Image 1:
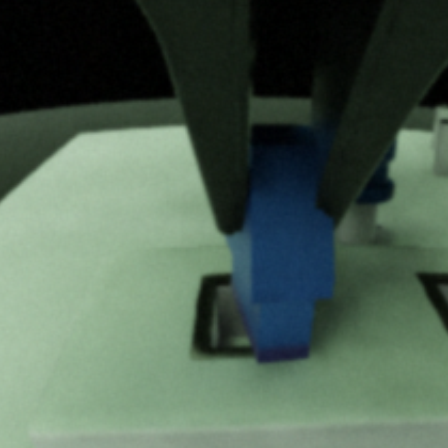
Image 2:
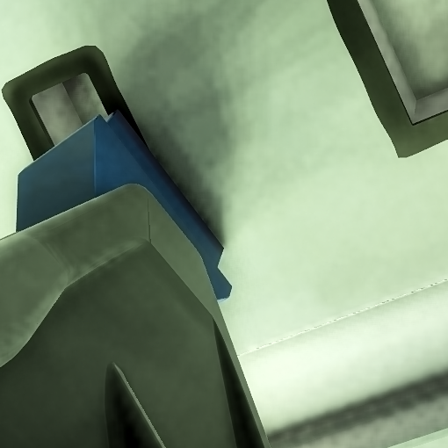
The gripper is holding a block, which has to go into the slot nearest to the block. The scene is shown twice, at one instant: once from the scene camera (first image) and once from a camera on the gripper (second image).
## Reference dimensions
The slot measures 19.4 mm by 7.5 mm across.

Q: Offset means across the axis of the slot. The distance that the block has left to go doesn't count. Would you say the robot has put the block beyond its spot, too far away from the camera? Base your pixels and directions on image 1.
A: No

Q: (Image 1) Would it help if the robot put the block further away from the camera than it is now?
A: Yes

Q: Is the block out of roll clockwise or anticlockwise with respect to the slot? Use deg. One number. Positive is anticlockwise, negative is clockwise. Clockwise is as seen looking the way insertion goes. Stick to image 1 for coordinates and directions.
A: 11.1

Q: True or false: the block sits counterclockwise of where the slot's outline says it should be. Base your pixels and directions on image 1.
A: True.

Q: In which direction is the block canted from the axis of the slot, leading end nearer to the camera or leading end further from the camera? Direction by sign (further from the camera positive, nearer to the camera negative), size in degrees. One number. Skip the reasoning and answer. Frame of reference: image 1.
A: 2.6

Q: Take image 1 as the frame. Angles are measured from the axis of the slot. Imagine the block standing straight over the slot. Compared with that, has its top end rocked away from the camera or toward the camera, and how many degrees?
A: Toward the camera, 2.6 degrees.

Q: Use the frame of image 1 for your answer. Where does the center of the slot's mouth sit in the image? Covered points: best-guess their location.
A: (238, 309)

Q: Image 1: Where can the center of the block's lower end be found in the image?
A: (266, 320)

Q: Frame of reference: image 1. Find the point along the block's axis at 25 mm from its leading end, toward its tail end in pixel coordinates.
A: (281, 141)

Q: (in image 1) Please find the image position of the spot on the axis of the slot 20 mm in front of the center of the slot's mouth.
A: (236, 175)

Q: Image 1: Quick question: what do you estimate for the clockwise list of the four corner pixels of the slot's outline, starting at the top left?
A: (215, 280), (262, 279), (266, 346), (209, 347)

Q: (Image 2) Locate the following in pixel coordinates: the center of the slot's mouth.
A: (97, 167)

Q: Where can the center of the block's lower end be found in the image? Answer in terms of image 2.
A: (147, 196)

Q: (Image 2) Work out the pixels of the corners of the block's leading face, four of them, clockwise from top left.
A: (69, 143), (117, 108), (224, 248), (175, 281)

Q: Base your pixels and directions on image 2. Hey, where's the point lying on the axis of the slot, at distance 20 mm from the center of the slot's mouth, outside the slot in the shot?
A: (32, 228)

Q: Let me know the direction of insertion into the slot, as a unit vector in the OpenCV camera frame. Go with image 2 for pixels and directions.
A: [0.18, -0.25, 0.95]

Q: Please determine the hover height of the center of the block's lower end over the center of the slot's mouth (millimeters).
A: 0.9 mm

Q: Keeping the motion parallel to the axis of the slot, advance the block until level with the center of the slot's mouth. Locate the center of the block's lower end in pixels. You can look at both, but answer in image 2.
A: (149, 193)

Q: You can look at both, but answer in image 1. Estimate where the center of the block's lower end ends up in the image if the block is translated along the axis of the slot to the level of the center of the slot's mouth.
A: (266, 326)

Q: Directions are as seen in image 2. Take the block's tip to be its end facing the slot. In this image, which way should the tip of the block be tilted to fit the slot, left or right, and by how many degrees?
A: Right, 3.8 degrees
